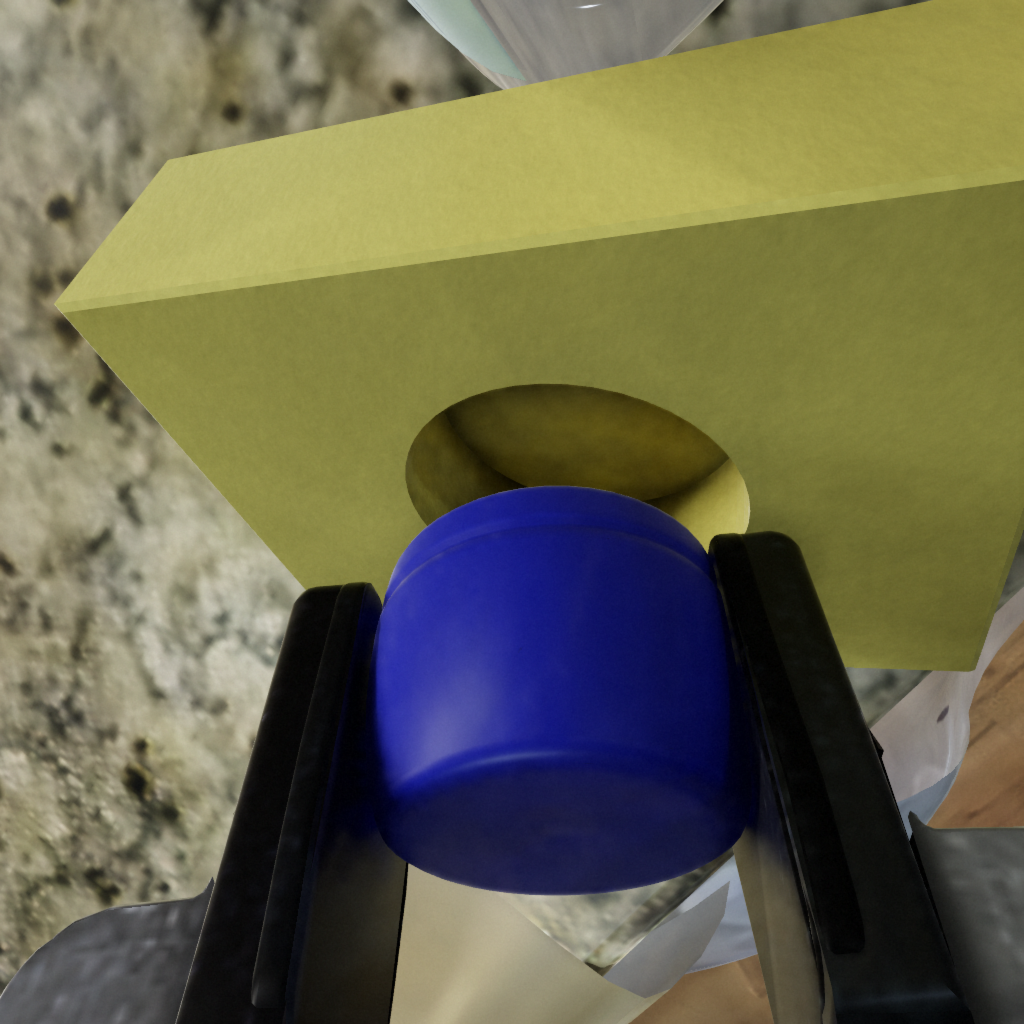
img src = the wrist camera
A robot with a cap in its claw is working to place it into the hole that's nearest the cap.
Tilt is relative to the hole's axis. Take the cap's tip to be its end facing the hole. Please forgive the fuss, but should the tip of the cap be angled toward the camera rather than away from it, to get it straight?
Yes
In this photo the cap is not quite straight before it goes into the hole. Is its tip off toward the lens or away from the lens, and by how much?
Away from the lens, 7.4°
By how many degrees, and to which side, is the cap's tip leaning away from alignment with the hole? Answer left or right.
10.0 degrees, left
